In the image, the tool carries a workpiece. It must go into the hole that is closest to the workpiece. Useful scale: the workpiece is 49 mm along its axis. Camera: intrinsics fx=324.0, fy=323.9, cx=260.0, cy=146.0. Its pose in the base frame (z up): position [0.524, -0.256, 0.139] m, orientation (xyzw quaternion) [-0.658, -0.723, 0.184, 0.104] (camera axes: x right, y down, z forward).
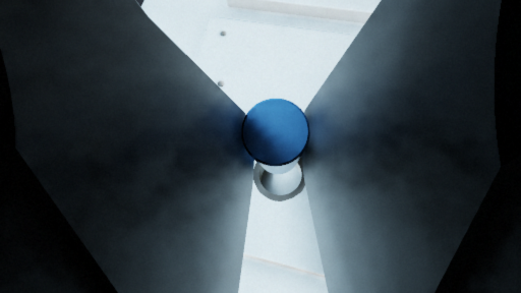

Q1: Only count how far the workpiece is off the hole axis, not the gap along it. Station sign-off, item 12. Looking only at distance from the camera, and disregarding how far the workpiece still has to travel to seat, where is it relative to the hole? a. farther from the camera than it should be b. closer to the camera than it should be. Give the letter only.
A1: a
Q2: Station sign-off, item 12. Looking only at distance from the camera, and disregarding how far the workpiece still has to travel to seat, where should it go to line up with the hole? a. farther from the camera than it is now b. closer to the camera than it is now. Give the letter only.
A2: b
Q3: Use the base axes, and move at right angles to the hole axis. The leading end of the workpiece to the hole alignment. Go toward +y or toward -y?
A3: +y
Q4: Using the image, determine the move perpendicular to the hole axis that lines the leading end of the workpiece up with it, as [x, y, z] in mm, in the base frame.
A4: [4.5, 0.8, 0.0]
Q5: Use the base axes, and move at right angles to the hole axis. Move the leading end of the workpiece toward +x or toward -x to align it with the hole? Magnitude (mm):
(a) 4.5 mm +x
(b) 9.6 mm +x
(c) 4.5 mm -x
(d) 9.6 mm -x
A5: a
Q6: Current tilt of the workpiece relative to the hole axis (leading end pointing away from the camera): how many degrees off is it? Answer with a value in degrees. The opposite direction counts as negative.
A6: 17
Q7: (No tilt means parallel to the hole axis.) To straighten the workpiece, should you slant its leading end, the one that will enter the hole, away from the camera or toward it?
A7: toward
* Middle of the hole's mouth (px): [280, 174]
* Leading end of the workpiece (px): [278, 153]
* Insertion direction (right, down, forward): [0.09, 0.40, 0.91]
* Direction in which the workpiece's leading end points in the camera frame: [0.07, 0.12, 0.99]
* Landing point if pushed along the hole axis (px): [279, 163]
